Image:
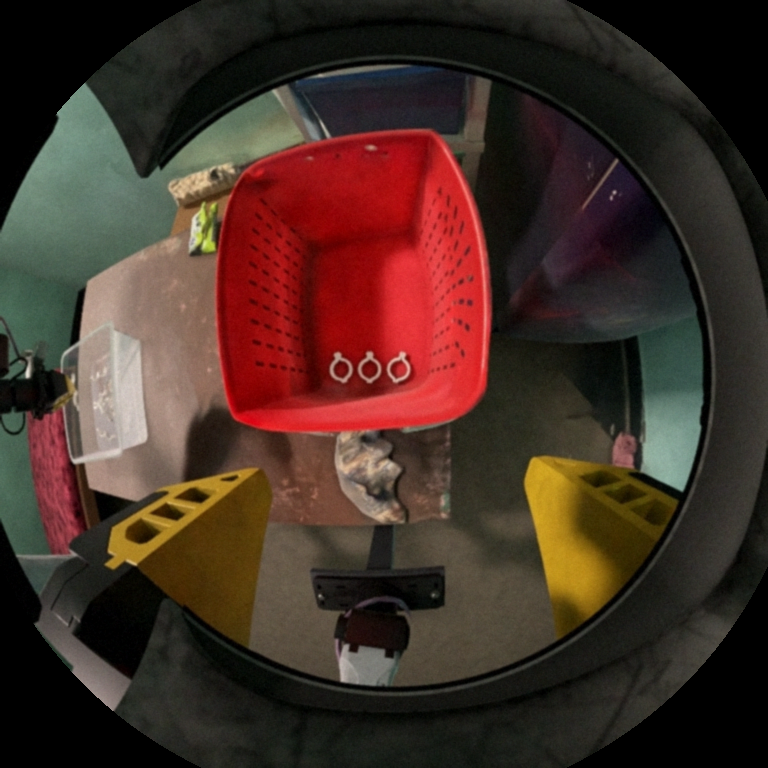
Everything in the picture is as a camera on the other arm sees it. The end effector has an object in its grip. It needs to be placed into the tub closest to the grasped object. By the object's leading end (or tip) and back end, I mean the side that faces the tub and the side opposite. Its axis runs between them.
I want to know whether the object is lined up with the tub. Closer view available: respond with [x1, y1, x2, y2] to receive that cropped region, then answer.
[0, 240, 280, 520]
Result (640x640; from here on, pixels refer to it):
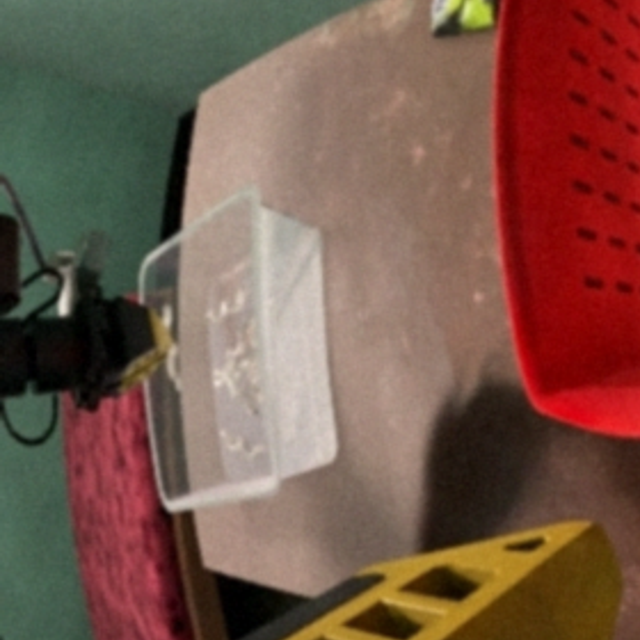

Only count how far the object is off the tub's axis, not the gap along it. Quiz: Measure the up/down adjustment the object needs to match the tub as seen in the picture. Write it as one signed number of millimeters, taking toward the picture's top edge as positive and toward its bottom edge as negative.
-8.6 mm

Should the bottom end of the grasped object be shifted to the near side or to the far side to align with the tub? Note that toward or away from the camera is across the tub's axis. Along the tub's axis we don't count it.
near side
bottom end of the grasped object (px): (174, 350)
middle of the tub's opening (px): (193, 360)
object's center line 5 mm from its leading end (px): (170, 350)
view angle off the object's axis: 66°
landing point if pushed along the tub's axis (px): (175, 350)
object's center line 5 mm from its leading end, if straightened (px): (170, 350)
